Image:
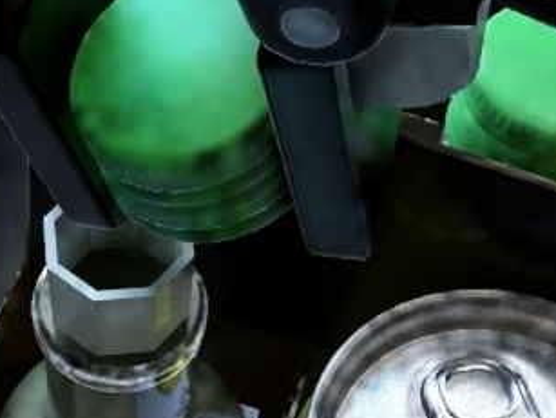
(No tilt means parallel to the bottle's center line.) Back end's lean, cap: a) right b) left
b
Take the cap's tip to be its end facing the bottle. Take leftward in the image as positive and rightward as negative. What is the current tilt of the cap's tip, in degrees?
-16°
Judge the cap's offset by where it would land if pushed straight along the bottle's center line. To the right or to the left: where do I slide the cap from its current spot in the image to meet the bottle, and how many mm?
To the left, 12 mm
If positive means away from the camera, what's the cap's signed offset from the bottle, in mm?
-1 mm
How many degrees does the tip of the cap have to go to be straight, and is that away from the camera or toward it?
7°, toward the camera
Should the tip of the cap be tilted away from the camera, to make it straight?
No
